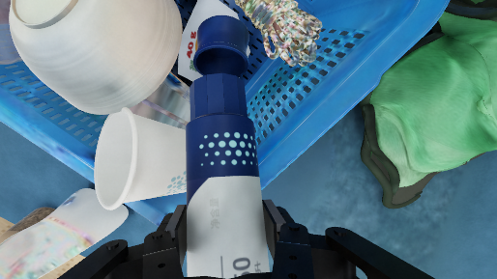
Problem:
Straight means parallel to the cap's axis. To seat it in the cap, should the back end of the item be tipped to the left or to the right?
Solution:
left
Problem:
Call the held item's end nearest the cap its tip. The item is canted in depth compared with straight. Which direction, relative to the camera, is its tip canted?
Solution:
Toward the camera
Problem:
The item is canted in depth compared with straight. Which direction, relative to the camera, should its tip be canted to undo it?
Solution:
Away from the camera
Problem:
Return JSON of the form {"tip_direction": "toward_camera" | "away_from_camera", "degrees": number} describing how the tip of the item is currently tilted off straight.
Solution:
{"tip_direction": "toward_camera", "degrees": 3}
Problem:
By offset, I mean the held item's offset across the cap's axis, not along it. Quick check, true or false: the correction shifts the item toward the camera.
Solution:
False
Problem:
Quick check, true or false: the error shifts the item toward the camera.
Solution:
True
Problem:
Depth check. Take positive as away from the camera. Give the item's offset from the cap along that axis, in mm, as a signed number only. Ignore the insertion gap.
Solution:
-13.7
